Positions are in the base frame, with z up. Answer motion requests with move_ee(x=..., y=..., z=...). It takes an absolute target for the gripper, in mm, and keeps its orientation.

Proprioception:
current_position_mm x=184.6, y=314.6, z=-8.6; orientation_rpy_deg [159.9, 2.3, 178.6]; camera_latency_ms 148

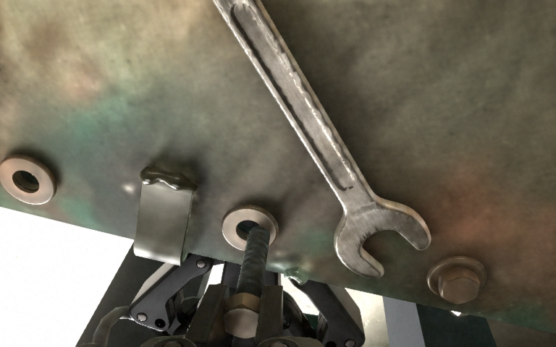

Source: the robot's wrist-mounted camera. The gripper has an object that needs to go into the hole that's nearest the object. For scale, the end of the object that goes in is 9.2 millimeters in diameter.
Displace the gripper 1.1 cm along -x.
move_ee(x=173.6, y=314.6, z=-8.6)

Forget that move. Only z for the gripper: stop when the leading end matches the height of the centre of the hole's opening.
move_ee(x=184.6, y=314.6, z=-9.0)
